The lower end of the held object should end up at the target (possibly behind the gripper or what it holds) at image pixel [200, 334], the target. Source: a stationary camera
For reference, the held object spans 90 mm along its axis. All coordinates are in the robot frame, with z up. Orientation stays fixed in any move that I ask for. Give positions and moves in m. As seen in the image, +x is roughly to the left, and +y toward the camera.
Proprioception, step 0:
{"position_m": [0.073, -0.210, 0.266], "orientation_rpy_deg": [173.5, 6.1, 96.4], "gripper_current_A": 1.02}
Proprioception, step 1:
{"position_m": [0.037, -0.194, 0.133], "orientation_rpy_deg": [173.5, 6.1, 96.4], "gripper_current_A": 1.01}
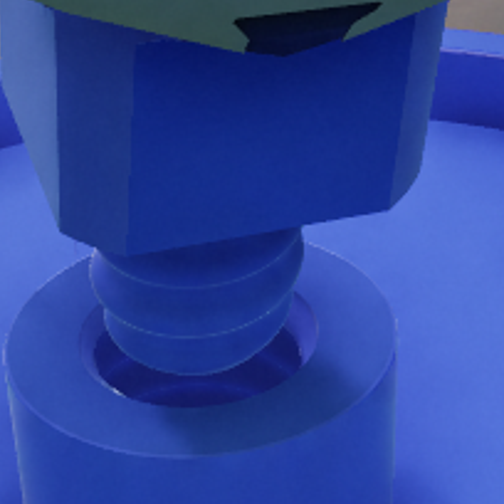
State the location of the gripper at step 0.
[0.073, -0.210, 0.266]
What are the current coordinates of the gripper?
[0.037, -0.194, 0.133]
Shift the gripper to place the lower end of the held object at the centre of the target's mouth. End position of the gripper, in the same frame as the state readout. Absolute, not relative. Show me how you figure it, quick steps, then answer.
Now at [0.037, -0.194, 0.133]
Move by [-0.002, -0.004, -0.004]
x: 0.037 - 0.002 = 0.035
y: -0.194 - 0.004 = -0.198
z: 0.133 - 0.004 = 0.129
=> [0.035, -0.198, 0.129]
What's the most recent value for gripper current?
1.01 A
